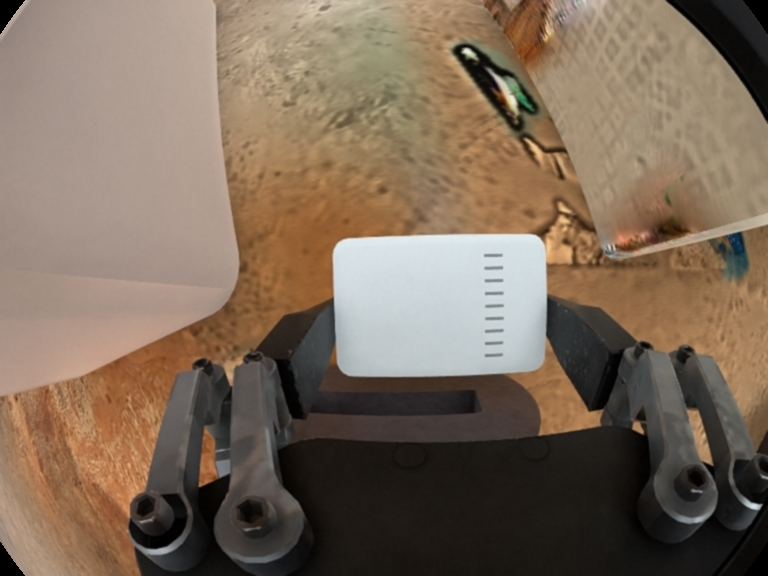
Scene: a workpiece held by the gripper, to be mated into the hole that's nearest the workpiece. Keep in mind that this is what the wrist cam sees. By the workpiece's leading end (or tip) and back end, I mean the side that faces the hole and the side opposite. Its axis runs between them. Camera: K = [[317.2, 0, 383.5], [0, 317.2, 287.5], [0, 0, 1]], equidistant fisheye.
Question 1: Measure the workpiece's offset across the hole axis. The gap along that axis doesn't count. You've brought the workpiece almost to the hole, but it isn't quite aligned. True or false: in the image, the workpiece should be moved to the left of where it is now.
True
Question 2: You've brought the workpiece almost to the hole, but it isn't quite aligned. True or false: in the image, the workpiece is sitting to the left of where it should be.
False
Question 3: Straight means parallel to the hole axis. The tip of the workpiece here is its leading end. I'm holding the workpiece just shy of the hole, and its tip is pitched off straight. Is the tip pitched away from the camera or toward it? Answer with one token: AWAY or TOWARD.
TOWARD
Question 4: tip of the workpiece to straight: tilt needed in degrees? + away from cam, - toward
+4°
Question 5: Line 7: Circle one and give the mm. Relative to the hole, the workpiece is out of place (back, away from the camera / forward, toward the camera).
Forward, toward the camera, 8.4 mm
